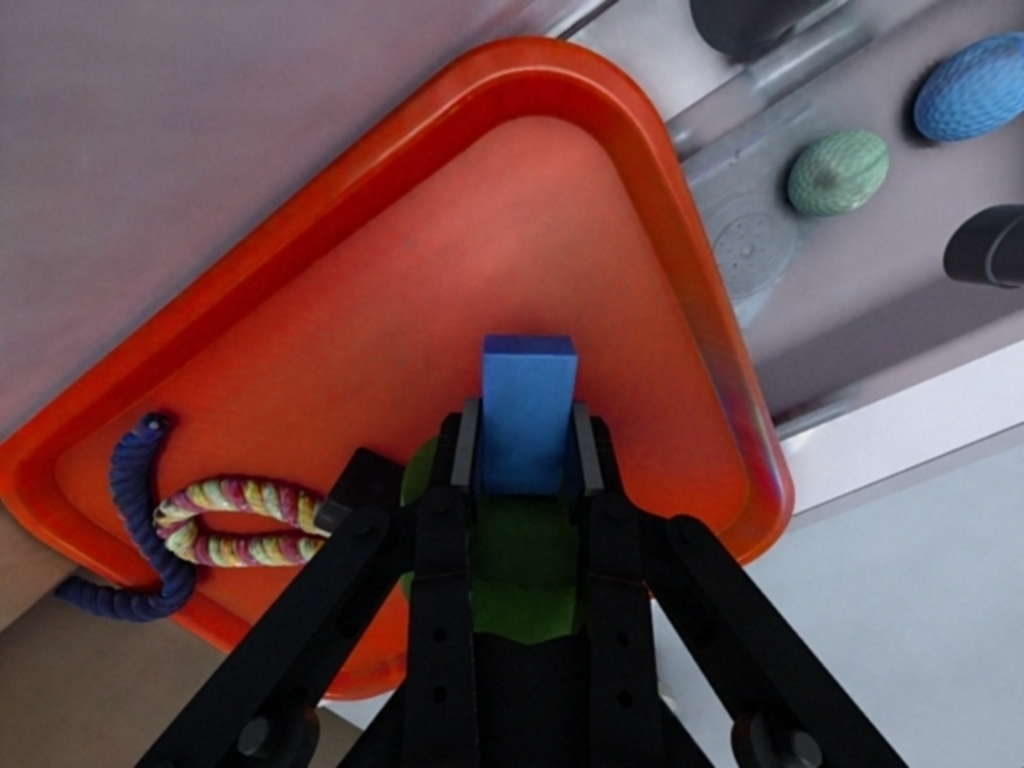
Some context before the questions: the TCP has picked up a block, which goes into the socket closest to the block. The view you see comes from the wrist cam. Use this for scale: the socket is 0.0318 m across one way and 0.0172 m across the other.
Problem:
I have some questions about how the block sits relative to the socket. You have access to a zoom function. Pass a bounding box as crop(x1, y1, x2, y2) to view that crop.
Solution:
crop(340, 250, 650, 560)
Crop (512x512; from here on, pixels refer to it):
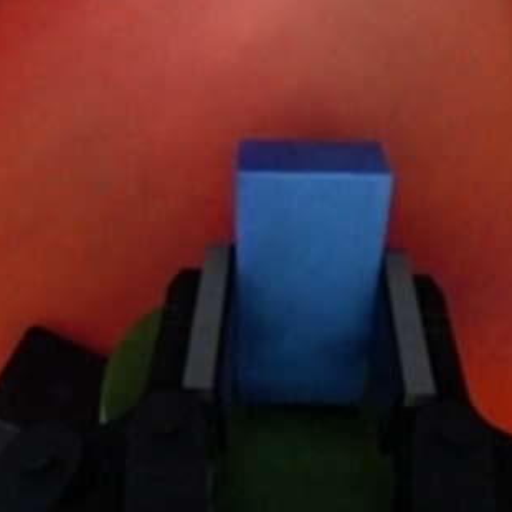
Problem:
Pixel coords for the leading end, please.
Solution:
(298,382)
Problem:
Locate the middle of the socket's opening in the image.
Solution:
(295,385)
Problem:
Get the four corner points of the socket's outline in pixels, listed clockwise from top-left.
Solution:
(235,353), (353,371), (360,419), (229,400)
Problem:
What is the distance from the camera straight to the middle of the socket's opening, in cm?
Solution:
15.9 cm
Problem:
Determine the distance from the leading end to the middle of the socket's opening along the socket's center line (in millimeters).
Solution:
3.3 mm
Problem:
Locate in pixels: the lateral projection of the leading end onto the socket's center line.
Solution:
(297,375)
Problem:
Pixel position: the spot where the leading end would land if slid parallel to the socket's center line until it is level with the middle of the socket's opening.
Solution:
(296,392)
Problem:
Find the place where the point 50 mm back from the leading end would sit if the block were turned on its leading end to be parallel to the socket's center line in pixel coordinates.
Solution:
(343,198)
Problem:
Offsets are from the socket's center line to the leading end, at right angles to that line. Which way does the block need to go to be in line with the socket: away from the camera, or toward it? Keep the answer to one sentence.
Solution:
It needs to go away from the camera.
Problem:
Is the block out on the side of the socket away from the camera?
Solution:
No
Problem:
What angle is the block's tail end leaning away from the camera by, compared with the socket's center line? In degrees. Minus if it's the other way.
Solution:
-6
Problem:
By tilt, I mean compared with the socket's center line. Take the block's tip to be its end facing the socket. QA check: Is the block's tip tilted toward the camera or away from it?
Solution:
The tip is tilted 6° away from the camera.
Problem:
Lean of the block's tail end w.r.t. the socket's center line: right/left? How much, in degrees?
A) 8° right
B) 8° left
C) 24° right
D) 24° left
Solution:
B
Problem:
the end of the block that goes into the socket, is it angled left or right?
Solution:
right
